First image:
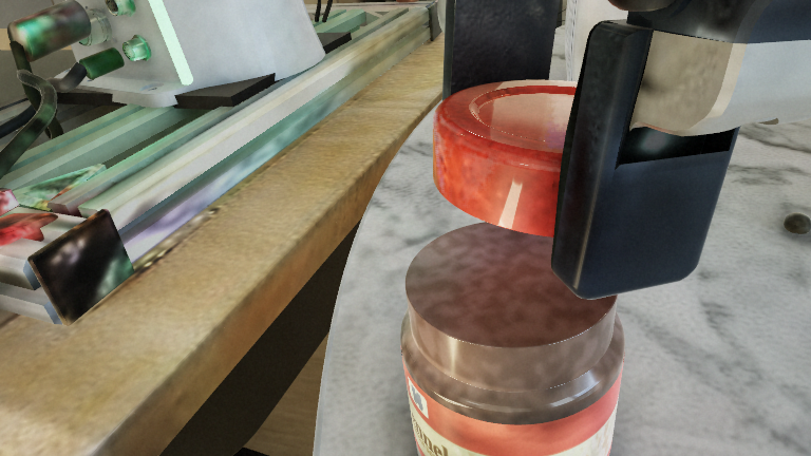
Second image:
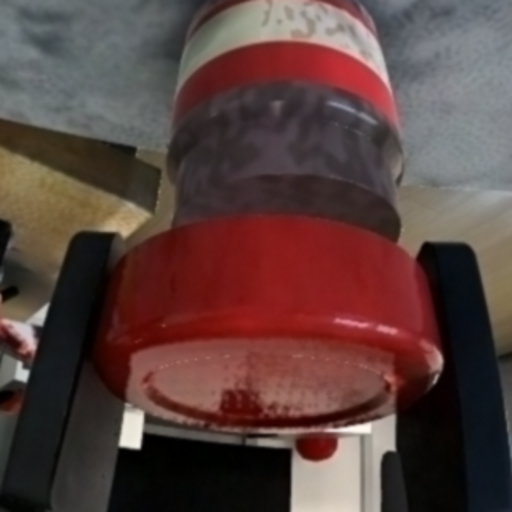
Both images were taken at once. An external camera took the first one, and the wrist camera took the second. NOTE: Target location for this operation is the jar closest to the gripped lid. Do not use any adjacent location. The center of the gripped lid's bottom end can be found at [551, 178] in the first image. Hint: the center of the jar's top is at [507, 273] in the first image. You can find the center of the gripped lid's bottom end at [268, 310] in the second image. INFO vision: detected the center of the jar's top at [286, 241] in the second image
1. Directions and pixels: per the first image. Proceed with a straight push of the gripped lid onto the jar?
No. Swing the gripped lid's rear end 6.0° to the left and 3.1° toward the viewer, pivoting on its leading end. Shift the gripped lid 7.9 mm to the left and 7.6 mm toward the viewer. Then push it straight on.

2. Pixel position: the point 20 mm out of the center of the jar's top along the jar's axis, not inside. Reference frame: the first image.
[506, 180]

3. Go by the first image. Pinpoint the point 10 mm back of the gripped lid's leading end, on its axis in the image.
[559, 126]

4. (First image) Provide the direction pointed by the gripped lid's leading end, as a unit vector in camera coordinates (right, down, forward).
[0.00, 0.87, 0.50]

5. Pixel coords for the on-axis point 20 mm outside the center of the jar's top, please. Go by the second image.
[285, 354]

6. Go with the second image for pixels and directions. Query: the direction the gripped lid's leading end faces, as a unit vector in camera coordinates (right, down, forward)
[0.05, -0.74, 0.67]

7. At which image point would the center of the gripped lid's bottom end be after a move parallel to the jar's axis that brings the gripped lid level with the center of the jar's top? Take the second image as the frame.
[270, 208]

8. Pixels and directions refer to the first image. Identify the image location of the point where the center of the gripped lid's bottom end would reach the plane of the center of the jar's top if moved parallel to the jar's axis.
[549, 251]
